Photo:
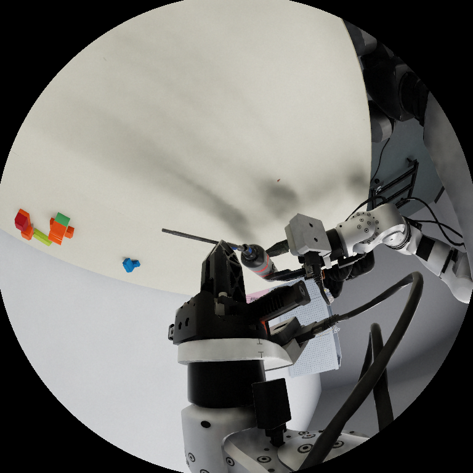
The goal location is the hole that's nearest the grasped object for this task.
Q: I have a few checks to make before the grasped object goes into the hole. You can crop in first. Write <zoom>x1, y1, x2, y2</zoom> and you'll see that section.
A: <zoom>180, 200, 280, 300</zoom>
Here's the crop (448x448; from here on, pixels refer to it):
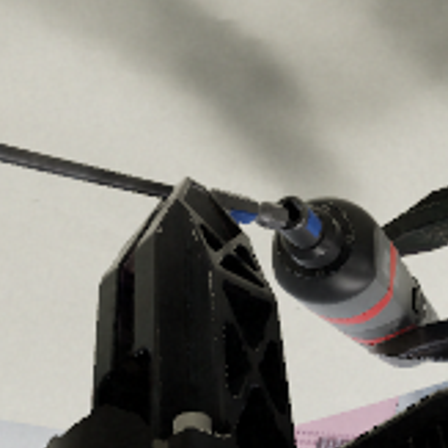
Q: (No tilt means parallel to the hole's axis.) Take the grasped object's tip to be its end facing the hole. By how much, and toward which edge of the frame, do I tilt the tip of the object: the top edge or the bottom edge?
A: 7° toward the bottom edge
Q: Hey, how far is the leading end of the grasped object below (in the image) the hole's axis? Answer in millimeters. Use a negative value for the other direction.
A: 2.5
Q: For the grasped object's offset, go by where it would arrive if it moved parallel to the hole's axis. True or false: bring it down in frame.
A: False
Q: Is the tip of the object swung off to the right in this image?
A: Yes.
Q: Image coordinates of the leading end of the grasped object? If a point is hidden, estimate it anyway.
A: [280, 217]
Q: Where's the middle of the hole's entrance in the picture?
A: [288, 212]
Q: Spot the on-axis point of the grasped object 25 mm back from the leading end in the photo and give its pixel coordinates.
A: [214, 202]
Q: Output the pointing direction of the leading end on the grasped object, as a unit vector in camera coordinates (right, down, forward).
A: [0.66, 0.20, 0.72]
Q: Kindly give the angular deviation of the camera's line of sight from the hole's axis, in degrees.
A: 28
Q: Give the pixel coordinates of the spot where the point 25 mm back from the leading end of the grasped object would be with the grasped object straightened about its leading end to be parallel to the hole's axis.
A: [244, 182]
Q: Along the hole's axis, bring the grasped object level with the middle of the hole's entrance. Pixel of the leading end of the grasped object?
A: [284, 222]
